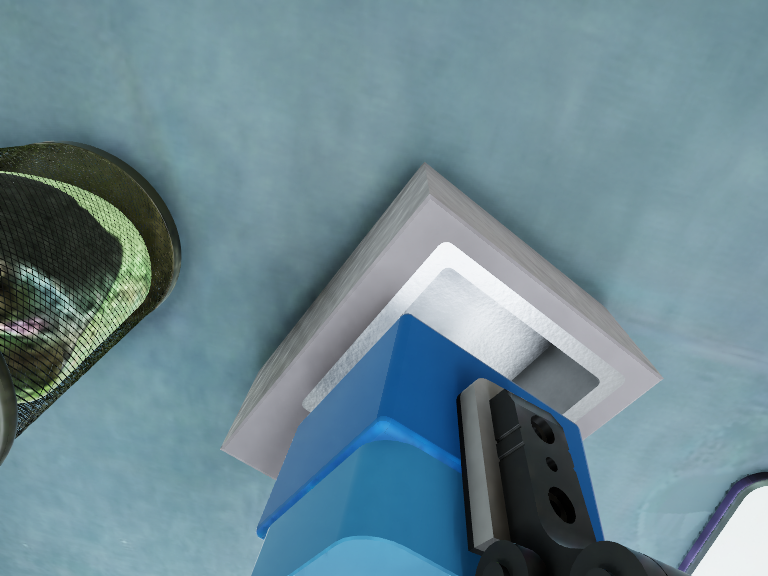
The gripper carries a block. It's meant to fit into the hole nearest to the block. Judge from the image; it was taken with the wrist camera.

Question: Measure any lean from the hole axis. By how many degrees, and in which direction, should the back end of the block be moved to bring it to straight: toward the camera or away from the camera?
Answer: 7°, toward the camera
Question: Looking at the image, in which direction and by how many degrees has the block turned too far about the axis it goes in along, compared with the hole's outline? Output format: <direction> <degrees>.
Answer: counterclockwise 2
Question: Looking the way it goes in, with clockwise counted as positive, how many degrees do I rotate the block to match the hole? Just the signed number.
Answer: +2
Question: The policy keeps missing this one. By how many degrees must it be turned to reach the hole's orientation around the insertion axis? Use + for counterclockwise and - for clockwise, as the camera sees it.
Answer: -2°
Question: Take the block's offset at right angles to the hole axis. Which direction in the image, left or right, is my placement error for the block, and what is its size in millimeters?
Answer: Left, 10 mm
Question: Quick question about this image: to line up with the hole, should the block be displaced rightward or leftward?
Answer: It should be displaced rightward.
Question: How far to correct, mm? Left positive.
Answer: -10 mm
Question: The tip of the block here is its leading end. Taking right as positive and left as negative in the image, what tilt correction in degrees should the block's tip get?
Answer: -8°
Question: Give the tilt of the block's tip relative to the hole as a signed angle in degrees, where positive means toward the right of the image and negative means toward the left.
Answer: +8°
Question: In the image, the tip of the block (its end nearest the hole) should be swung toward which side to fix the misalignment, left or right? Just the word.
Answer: left
